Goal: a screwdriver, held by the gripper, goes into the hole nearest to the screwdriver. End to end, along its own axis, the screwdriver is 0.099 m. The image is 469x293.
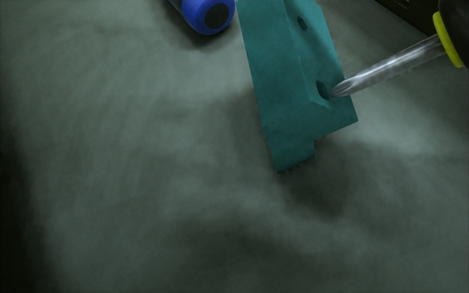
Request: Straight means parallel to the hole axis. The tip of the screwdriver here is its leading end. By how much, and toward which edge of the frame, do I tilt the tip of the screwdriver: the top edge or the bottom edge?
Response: 2° toward the bottom edge
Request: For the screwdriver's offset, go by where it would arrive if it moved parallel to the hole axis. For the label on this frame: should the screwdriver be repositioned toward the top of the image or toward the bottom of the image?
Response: Top
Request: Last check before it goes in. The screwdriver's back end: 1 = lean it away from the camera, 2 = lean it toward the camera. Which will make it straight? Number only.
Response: 1
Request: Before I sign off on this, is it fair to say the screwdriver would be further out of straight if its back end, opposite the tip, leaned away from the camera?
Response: No
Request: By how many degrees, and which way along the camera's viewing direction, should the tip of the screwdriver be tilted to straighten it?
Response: 3° toward the camera
